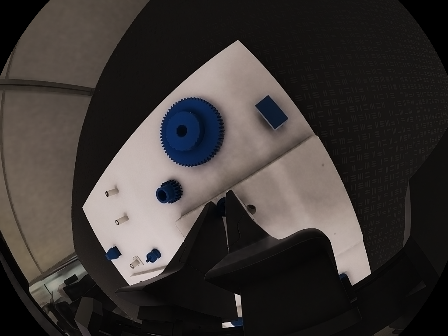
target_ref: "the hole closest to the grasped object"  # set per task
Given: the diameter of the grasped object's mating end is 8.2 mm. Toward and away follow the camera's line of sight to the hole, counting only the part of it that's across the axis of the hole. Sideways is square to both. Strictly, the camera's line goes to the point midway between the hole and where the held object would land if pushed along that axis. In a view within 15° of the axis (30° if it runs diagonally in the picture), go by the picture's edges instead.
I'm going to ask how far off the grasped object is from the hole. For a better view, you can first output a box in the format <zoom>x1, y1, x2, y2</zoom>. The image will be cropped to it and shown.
<zoom>190, 160, 290, 260</zoom>
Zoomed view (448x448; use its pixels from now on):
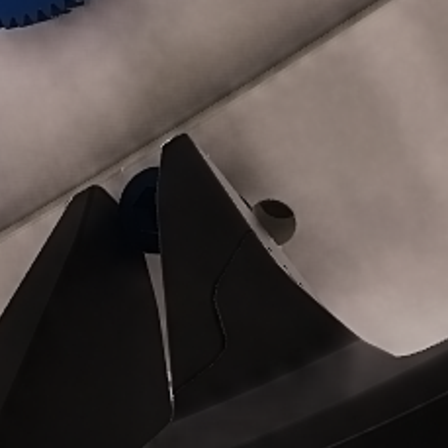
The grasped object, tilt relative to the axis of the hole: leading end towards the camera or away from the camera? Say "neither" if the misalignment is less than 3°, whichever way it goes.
away
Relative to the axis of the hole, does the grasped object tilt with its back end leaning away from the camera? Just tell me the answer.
no
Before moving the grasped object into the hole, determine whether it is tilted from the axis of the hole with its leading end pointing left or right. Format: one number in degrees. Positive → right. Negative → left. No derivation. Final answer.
21
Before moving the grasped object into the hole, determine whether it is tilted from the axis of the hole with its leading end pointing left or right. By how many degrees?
right, 21°
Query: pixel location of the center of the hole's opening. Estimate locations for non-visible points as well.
(270, 223)
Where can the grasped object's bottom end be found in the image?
(231, 217)
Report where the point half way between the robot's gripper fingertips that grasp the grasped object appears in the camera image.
(146, 189)
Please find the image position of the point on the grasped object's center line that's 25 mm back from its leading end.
(164, 211)
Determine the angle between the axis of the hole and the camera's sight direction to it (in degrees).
23°
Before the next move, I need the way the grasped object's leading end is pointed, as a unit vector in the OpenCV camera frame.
[0.49, 0.25, 0.84]
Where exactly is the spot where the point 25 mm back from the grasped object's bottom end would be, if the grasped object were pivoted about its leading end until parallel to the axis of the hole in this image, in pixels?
(198, 278)
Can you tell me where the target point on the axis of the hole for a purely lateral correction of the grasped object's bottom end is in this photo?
(268, 230)
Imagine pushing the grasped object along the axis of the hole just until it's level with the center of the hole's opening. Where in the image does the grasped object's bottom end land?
(235, 210)
